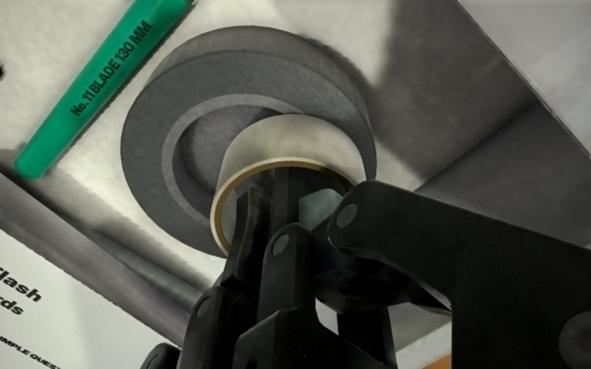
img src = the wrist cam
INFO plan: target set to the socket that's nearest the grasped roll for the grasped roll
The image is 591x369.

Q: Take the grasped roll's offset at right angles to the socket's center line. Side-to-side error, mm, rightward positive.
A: 14 mm
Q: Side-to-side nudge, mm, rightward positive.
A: -14 mm
